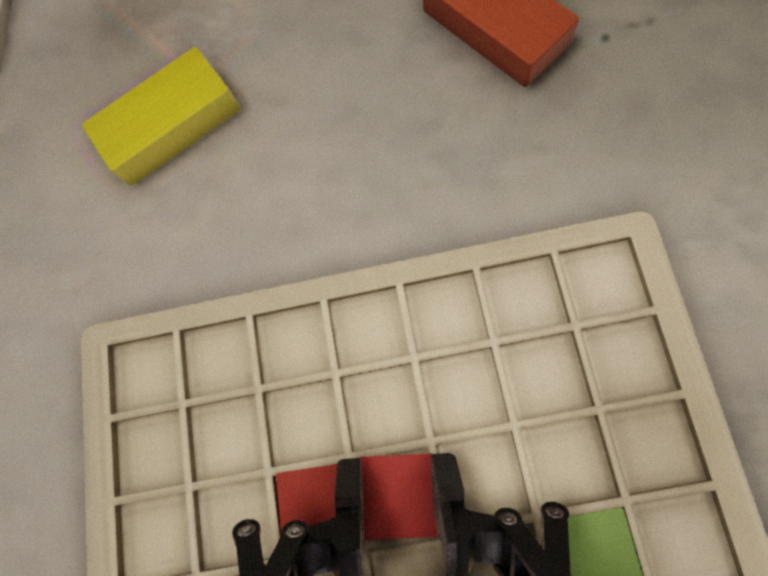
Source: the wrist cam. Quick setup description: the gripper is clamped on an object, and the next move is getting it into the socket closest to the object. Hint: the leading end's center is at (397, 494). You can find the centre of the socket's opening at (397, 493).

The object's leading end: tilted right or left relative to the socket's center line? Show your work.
Leading end at (397, 494)
10 mm back along its center line: (398, 498)
If it were straight, that would be at (394, 499)
The difference has a component of 3.8 px right
At about 3.14 px/mm, that's 3.8 / 3.14 = 1.2 mm
Its back end leans asin(1.2 / 10) = 7° that way, so its leading end points left
Answer: Left
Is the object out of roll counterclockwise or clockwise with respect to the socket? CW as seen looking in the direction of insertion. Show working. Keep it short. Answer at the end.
Across its leading end, its midline runs from (359, 496) to (435, 493)
Matched to the socket, that would run from (359, 502) to (434, 487)
So it's rolled about 8° clockwise
Answer: Clockwise
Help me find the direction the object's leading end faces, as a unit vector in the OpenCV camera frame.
[-0.01, 0.26, 0.97]
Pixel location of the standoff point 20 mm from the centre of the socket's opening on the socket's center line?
(392, 503)
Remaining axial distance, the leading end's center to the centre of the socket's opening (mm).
Unclear when looking along the axis: roughly 0 to 7 mm. A side view would settle it.
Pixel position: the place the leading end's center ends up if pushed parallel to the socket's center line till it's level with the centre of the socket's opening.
(397, 493)
